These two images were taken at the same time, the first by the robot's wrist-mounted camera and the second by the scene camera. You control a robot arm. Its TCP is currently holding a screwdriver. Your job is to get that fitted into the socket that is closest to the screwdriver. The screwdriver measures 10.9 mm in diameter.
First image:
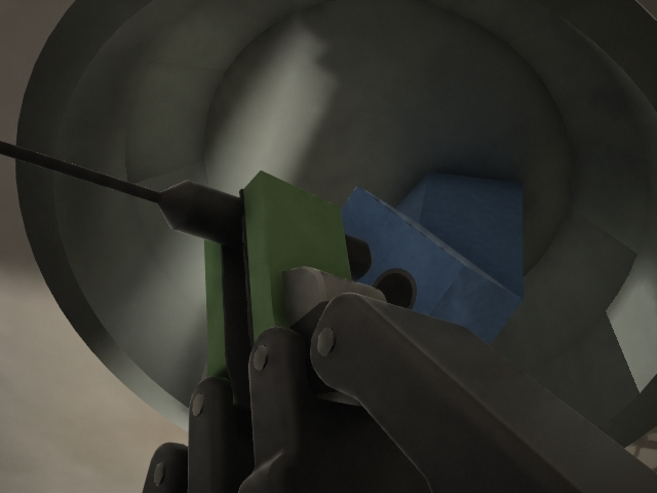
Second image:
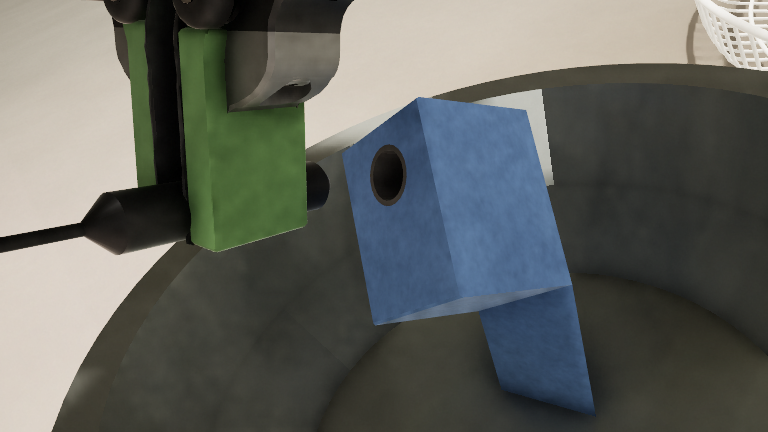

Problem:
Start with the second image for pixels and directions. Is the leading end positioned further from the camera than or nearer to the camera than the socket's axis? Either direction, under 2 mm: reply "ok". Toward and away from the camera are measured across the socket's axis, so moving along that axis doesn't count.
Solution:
further
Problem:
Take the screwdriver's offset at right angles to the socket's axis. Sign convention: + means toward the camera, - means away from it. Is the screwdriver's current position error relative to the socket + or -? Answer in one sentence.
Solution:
The error is -.
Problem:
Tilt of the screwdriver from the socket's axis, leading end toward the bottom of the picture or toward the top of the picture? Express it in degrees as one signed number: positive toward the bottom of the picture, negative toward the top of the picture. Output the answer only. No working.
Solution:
-8
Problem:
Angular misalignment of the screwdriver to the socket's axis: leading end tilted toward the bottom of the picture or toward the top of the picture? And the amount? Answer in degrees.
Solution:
8° up
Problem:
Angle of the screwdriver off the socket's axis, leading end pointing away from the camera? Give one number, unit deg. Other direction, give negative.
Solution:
+14
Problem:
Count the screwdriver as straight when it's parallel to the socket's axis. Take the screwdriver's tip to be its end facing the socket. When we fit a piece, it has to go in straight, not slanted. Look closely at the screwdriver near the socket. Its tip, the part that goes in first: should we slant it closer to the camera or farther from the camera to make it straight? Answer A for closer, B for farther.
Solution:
A
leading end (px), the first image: (364, 263)
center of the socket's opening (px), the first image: (392, 294)
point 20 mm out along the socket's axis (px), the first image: (348, 274)
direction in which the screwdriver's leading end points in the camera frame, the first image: [0.80, 0.26, 0.55]
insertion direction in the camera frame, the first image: [0.60, 0.29, 0.74]
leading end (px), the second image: (320, 183)
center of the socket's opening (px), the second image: (387, 175)
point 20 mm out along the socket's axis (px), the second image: (314, 173)
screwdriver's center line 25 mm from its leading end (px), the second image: (231, 200)
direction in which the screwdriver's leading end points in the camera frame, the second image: [0.64, -0.17, 0.75]
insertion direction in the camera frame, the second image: [0.81, -0.01, 0.59]
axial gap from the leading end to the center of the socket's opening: 16.3 mm
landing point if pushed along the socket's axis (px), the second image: (379, 184)
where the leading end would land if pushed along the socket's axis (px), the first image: (399, 280)
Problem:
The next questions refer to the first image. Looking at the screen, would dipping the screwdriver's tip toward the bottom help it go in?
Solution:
Yes
